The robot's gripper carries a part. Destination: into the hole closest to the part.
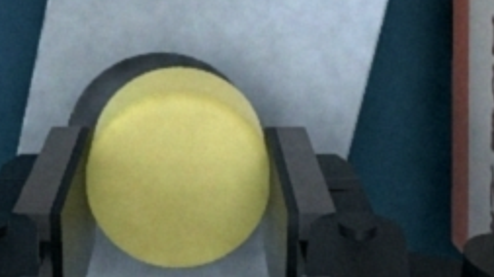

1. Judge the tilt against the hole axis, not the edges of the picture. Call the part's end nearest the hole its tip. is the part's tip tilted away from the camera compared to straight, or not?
no

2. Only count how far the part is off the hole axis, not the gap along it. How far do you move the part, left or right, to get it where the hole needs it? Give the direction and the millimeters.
3 mm left

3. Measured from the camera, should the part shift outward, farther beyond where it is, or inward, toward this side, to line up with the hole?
Outward

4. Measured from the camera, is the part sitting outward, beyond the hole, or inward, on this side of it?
Inward

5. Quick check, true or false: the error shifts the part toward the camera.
True
